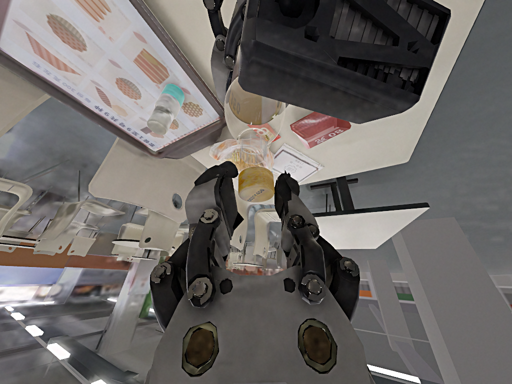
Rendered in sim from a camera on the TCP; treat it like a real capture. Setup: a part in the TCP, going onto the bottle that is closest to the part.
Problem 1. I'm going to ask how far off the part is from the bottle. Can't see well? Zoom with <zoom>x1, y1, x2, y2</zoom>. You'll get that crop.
<zoom>210, 110, 310, 210</zoom>
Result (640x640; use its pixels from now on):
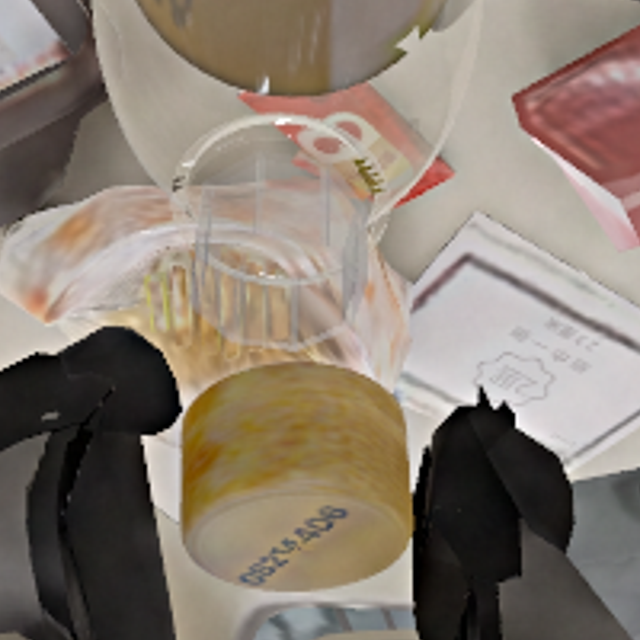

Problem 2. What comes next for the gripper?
Tilt the part's back end 3° to the left, pivoting on its leading end. Move the part 3 mm to the left and 8 mm toward the viewer. Then slide it straight on.
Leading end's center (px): [293, 430]
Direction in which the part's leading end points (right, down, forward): [-0.03, -0.87, 0.49]
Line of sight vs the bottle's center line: 48°
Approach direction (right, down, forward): [0.03, -0.87, 0.48]
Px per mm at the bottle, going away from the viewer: 5.3

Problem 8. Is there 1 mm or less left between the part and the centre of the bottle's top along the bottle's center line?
No
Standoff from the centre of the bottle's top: 16 mm
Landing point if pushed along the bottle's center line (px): [297, 334]
